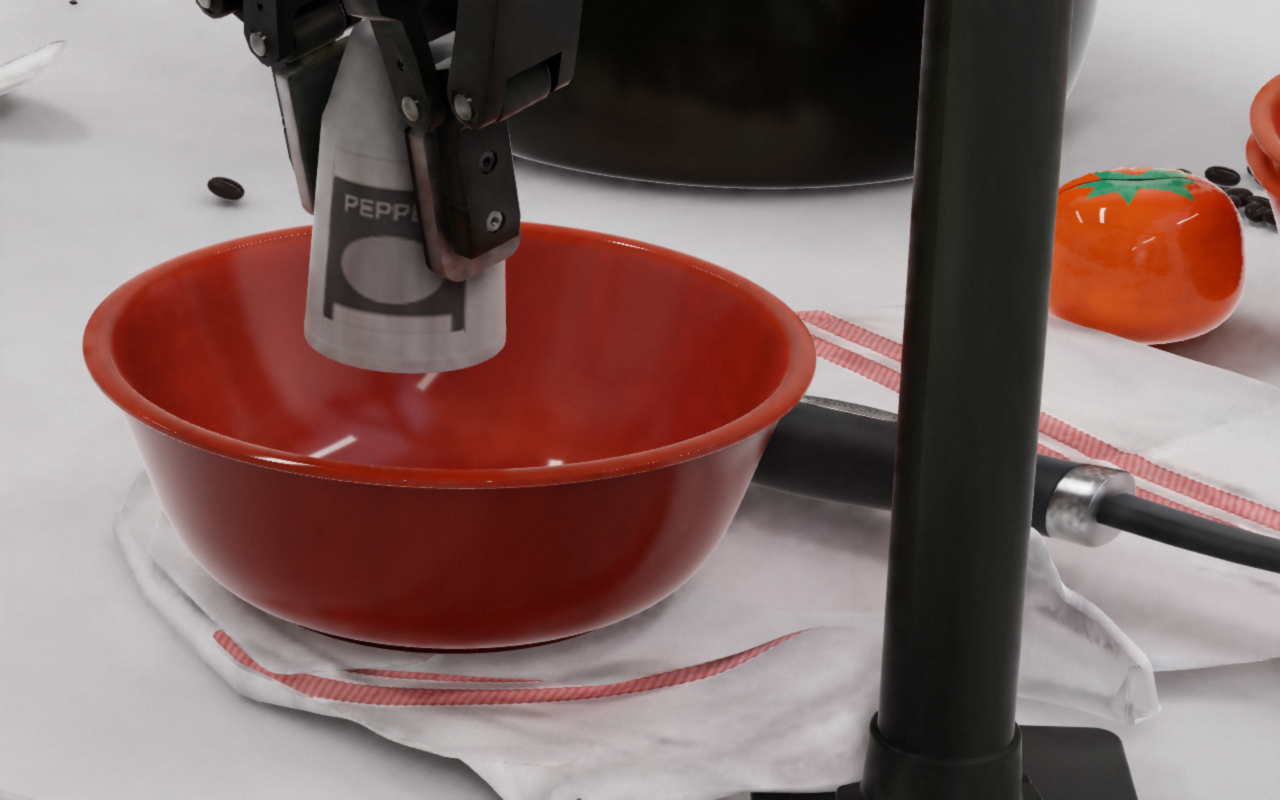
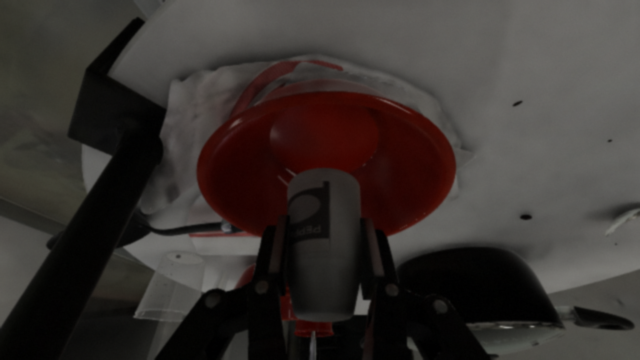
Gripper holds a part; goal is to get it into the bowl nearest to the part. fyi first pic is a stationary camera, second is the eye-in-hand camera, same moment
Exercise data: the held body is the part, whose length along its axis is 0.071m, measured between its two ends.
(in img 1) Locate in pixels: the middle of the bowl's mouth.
(451,335)

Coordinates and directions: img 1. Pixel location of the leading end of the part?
(405,336)

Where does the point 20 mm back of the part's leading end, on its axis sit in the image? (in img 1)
(408,251)

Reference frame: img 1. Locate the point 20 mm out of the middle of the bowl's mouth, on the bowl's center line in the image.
(453,251)

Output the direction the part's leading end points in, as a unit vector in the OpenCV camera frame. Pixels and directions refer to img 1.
[-0.06, 0.92, 0.38]

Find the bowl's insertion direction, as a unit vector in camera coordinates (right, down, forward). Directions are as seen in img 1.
[-0.04, 0.93, 0.38]

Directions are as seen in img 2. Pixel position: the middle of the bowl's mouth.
(325,198)

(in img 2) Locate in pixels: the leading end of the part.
(323,190)

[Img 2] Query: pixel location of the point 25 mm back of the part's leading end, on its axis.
(323,226)

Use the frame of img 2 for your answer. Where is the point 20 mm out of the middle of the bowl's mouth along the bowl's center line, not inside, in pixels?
(326,225)

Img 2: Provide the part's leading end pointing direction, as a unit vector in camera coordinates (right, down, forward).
[0.01, -0.80, 0.60]

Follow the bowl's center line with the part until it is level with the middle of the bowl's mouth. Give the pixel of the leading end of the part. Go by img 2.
(323,185)

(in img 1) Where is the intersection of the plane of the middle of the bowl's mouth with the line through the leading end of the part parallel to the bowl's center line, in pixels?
(404,353)

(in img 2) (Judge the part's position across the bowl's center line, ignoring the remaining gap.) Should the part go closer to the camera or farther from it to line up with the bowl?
Farther

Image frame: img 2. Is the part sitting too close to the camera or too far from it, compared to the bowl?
Too close

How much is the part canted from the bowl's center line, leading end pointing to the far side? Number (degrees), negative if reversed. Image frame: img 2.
-1

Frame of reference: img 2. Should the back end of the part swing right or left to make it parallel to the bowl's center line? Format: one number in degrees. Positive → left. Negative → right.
-1

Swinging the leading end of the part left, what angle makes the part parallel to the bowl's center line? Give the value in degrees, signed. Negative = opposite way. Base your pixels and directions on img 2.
1

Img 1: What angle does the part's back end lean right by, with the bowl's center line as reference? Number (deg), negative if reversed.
1

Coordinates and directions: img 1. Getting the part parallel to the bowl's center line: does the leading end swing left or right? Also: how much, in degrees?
1° right

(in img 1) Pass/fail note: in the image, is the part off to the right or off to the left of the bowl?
Off to the left
